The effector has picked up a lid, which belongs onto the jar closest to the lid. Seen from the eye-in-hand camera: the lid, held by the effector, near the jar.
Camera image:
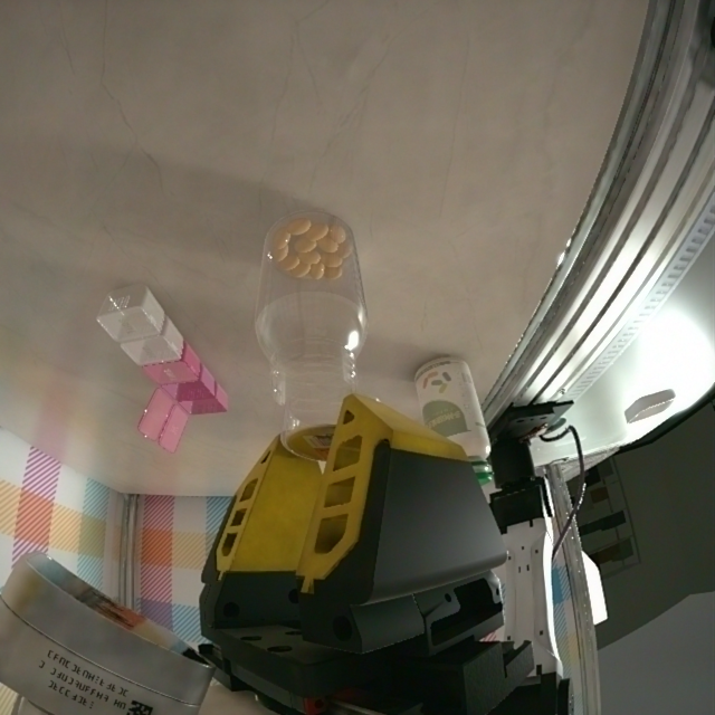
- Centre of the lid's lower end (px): (334, 410)
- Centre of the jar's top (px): (313, 394)
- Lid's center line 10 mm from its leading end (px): (333, 434)
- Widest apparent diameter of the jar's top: 86 px
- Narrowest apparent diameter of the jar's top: 41 px
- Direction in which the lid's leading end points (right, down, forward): [0.03, -0.80, 0.59]
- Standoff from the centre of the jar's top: 6.1 mm
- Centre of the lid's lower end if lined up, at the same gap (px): (314, 408)
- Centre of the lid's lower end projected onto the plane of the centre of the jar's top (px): (333, 397)
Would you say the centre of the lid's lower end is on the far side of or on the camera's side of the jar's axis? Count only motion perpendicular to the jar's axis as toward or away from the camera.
Far side
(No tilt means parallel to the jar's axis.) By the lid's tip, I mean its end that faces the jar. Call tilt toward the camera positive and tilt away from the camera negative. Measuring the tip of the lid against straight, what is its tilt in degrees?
-2°
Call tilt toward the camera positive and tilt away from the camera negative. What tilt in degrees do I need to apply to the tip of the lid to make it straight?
+2°
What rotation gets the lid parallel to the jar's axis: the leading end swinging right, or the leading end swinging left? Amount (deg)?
7° left
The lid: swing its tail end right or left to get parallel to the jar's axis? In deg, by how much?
7° right
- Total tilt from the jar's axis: 8°
